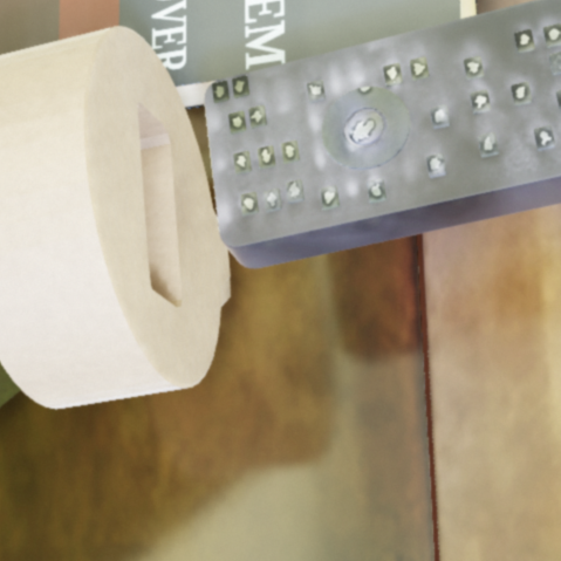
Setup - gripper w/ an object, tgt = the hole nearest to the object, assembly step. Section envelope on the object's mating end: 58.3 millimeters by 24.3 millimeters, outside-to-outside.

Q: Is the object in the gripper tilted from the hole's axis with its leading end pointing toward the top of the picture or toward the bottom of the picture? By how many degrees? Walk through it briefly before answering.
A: Leading end at (220, 178)
50 mm back along its center line: (376, 142)
If it were straight, that would be at (376, 146)
The difference has a component of 3.9 px toward the top of the picture
At about 3.29 px/mm, that's 3.9 / 3.29 = 1.2 mm
Its rear end leans asin(1.2 / 50) = 1° that way, so its leading end points toward the bottom of the picture
Final answer: Down, 1°
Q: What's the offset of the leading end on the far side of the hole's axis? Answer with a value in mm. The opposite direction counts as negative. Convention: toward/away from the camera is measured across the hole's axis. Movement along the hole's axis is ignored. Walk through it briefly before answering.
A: Leading end at (220, 178), hole at (160, 206)
Gap along the axis ≈ 19.5 mm
Pushed straight in, it lands at (163, 191)
Its miss has a component of 6.0 px to the far side
Scale that way ≈ 0.99 px/mm
Offset = 6.0 / 0.99 = 6.1 mm
Final answer: +6.1
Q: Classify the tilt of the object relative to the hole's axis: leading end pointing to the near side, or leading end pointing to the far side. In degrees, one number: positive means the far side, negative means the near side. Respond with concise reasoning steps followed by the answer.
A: If it were straight, the object would be seen about 74° from end-on
It's seen about 77° from end-on
Its rear end leans 77 - 74 = 3° to the far side, so its leading end points to the near side
Final answer: -3
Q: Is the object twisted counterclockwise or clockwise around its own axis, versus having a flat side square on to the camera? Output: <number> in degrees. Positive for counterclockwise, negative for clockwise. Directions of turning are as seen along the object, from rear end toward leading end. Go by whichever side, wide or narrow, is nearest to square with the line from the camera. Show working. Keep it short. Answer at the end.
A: Across its leading end, its midline runs from (212, 103) to (230, 257)
Square to the camera, that would run from (201, 95) to (240, 262)
So it's rolled about 26° clockwise
Final answer: -26
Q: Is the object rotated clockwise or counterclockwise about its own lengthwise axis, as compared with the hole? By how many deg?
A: Clockwise, 3°
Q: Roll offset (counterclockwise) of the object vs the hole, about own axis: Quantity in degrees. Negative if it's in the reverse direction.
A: -3
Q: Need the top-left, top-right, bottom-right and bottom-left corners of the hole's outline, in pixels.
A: (137, 99), (169, 131), (183, 311), (150, 287)
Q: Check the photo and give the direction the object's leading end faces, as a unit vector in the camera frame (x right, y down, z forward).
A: [-0.93, 0.21, 0.30]
